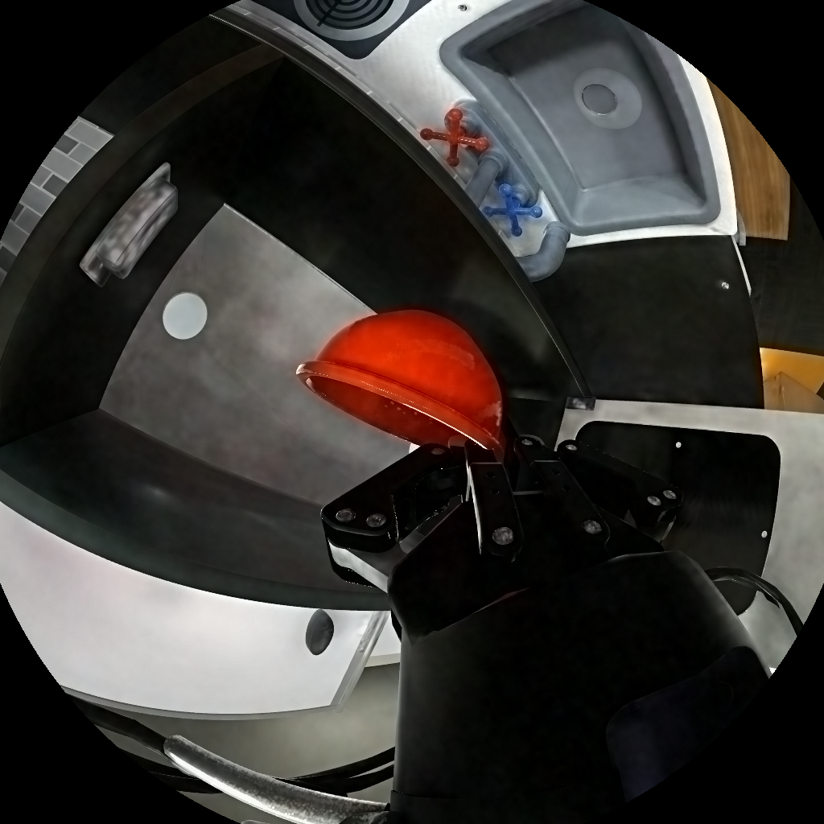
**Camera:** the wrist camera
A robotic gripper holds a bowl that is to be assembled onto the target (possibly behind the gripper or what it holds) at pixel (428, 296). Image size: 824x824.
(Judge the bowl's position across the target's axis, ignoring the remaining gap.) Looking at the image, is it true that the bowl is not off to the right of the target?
No
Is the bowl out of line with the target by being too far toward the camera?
Yes
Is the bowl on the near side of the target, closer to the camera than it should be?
Yes
